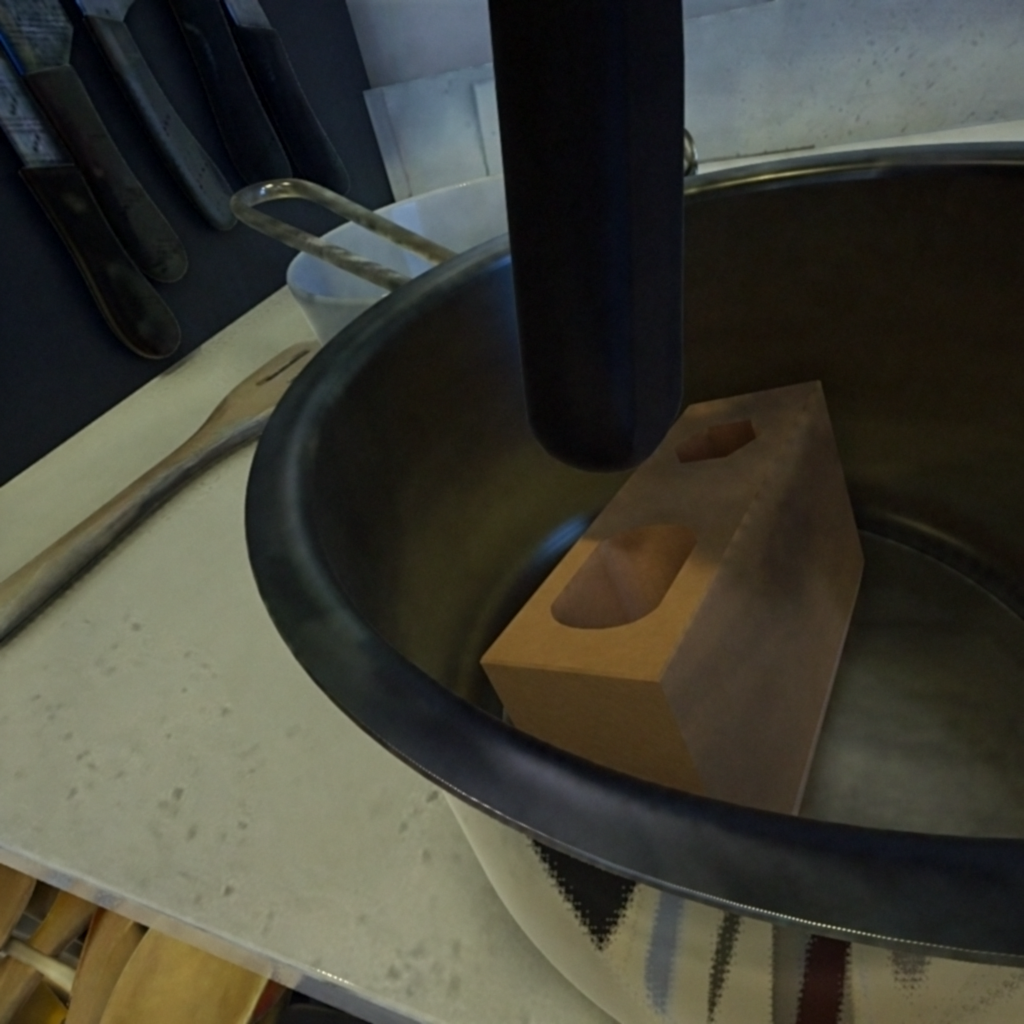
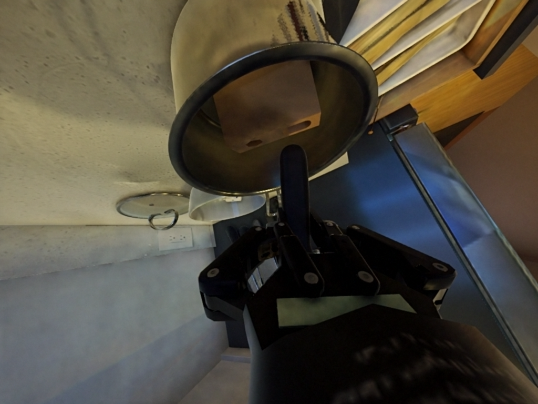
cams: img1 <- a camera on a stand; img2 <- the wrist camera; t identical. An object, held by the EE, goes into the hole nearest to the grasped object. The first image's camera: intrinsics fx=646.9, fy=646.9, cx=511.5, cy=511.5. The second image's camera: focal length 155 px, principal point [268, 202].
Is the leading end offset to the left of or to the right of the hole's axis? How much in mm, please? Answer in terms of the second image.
Left, 9.6 mm
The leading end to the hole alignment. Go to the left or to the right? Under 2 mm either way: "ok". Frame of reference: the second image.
Right
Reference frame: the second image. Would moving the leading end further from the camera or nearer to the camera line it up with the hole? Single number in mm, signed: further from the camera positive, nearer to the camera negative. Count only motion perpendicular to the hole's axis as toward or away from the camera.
-1.8
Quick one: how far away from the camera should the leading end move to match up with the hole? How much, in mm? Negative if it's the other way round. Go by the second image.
-1.8
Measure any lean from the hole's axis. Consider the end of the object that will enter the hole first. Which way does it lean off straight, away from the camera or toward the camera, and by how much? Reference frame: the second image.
Away from the camera, 14°
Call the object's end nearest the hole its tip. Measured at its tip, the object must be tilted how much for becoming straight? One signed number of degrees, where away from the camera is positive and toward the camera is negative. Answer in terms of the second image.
-14°
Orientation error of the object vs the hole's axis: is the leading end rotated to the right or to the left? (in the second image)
Right
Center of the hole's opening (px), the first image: [624, 572]
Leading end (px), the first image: [609, 468]
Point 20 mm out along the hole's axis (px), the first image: [584, 474]
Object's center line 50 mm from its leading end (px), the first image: [588, 151]
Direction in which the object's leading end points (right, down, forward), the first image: [0.12, 0.90, 0.41]
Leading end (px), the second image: [291, 145]
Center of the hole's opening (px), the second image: [296, 127]
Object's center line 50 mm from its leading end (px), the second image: [294, 189]
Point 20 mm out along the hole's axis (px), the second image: [301, 146]
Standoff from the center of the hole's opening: 16.0 mm
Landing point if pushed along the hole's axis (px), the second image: [288, 131]
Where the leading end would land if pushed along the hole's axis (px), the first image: [638, 542]
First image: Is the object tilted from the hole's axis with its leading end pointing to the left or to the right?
Left
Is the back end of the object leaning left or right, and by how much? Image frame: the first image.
Right, 16°
